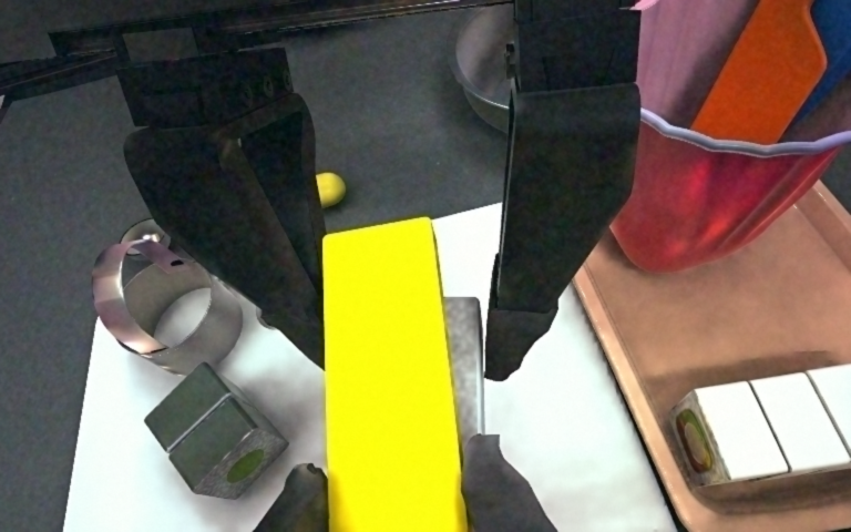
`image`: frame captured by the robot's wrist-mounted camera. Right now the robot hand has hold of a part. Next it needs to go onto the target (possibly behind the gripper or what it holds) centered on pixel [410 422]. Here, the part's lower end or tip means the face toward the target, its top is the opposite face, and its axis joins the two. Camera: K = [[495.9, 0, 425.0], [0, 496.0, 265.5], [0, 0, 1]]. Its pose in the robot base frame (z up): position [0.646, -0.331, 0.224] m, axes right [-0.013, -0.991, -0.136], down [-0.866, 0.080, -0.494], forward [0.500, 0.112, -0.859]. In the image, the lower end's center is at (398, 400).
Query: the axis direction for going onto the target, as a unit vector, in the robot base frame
[0.00, 0.00, -1.00]

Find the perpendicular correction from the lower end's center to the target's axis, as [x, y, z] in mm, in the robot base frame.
[0.1, 0.8, 0.0]

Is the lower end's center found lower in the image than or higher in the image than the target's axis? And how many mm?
0.1 mm lower

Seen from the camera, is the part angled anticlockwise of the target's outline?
Yes

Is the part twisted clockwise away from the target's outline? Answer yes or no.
No

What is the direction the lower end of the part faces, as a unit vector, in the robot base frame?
[0.10, -0.01, -1.00]

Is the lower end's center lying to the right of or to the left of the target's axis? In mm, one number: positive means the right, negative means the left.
0.9

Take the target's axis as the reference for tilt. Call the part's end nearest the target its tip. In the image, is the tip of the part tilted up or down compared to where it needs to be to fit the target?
up
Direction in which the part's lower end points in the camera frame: [0.14, 0.41, 0.90]
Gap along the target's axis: 20.8 mm
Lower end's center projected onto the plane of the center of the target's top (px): (413, 422)
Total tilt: 6°
